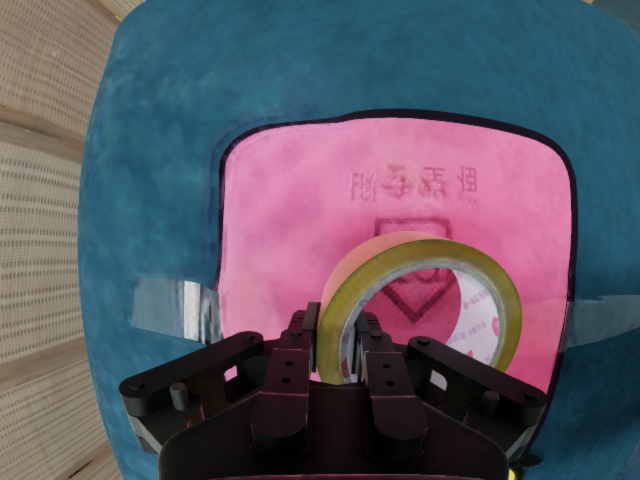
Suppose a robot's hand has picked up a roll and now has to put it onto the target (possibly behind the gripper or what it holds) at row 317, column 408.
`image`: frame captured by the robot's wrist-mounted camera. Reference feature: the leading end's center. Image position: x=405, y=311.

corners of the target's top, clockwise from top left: x=227, y=120, x=566, y=139, x=527, y=453, x=229, y=449
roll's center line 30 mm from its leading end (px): x=419, y=330
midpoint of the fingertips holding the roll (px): x=334, y=324
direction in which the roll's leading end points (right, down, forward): [0.04, -0.11, 0.99]
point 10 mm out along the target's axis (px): x=410, y=320
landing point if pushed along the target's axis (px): x=399, y=301
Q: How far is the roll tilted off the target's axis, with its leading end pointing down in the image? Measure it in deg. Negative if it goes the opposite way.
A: -6
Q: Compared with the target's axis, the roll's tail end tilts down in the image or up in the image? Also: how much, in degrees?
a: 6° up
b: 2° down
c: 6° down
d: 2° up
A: c
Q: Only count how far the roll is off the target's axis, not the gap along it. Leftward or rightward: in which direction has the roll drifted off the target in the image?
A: Leftward
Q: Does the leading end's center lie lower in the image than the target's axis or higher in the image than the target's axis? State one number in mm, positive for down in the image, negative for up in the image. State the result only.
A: -12
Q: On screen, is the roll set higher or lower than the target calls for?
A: higher
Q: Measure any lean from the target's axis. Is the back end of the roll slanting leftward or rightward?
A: It slants rightward.
